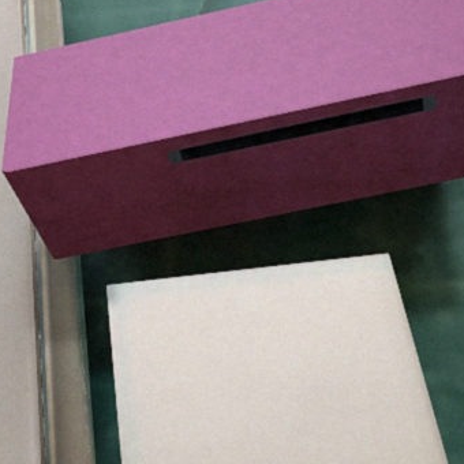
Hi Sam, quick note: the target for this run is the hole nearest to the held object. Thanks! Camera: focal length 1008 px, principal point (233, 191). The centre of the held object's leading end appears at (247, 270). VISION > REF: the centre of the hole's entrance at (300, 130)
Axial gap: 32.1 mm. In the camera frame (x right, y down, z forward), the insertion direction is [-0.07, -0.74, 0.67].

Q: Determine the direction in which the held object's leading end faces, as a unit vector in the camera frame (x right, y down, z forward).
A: [-0.14, -0.77, 0.62]
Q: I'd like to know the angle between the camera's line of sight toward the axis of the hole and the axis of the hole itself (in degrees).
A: 45°
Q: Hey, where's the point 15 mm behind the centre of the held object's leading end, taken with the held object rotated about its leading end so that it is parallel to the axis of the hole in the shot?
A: (256, 354)
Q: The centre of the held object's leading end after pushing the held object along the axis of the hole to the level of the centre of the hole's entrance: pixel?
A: (232, 122)
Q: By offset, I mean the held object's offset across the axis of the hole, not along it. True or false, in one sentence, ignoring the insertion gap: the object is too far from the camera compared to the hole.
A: False, it is not too far from the camera.
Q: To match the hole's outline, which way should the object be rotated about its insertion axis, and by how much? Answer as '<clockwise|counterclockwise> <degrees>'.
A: counterclockwise 11
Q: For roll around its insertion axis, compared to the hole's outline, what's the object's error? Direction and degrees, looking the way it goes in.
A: Clockwise 11°
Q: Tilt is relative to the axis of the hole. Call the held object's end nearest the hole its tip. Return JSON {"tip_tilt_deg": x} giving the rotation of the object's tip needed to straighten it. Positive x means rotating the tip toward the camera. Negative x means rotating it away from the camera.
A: {"tip_tilt_deg": -3}
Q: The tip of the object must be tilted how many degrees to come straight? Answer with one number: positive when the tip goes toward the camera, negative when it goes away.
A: -3°
